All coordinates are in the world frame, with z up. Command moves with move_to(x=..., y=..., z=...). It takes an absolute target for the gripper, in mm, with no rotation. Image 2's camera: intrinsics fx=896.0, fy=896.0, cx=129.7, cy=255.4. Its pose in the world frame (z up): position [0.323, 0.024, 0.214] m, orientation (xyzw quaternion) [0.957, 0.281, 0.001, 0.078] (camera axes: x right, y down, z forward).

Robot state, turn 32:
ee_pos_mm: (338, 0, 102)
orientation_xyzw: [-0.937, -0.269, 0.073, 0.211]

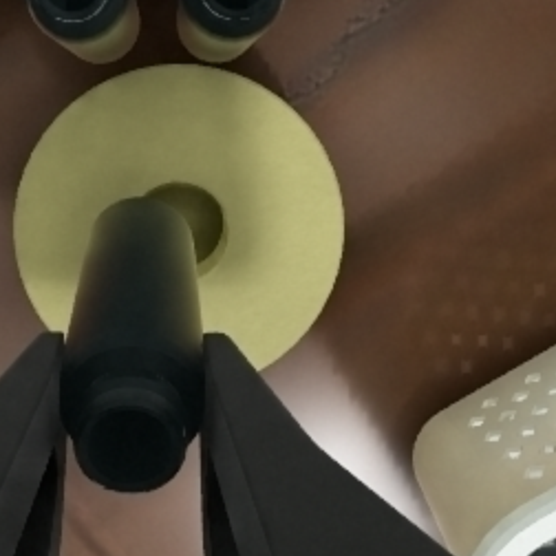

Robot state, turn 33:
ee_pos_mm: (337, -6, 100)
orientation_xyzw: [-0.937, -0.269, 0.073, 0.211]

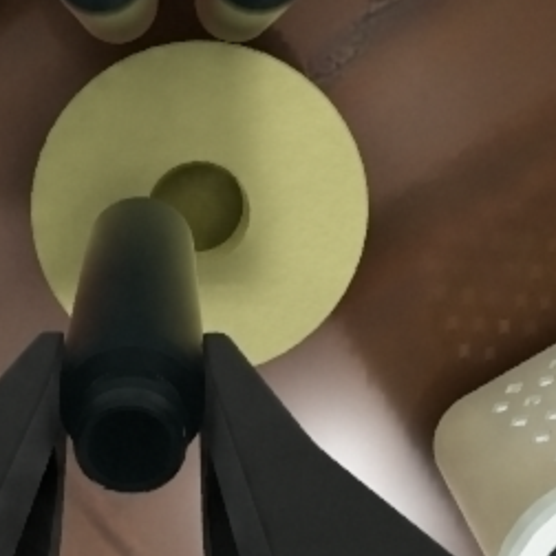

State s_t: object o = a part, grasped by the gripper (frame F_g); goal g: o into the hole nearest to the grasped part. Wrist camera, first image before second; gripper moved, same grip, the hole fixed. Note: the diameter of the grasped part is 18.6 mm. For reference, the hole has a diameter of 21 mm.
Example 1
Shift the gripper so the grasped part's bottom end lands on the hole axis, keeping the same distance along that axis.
move_to(x=345, y=3, z=100)
